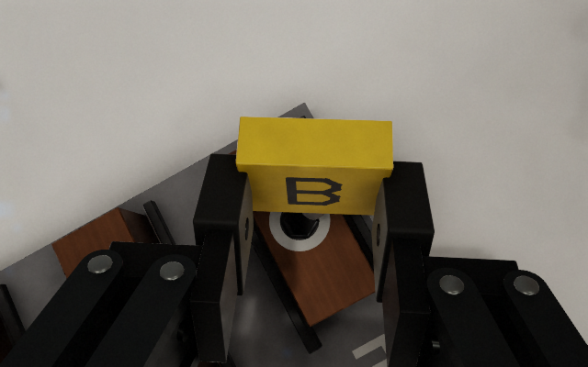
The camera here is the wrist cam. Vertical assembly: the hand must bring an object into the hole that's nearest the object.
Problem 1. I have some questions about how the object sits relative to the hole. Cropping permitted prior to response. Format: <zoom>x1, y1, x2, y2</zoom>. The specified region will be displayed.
<zoom>270, 130, 380, 240</zoom>
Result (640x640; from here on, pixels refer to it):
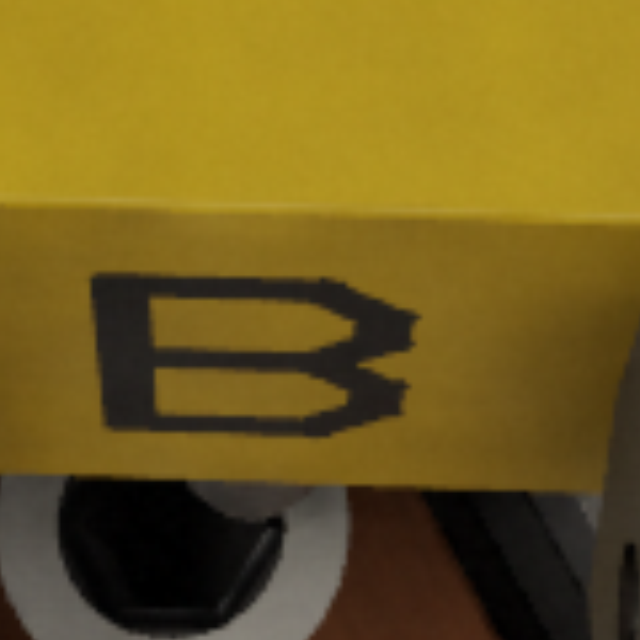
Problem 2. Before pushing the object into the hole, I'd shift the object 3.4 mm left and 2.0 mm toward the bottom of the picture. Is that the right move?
Not yet. Swing the object's rear end 5° left and 13° toward the bottom of the picture, pivoting on its bottom. Then make that move, and slide it straight in.
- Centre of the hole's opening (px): [171, 525]
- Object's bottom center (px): [251, 466]
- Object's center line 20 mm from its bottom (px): [255, 265]
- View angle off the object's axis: 19°
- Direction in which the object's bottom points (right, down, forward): [0.02, 0.37, 0.93]
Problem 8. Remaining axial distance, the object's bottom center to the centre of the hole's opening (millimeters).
Unclear from nearly end-on: roughly 0 to 10 mm. A side view would help.
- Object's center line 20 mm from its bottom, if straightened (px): [206, 395]
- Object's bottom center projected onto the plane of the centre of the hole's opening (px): [257, 474]
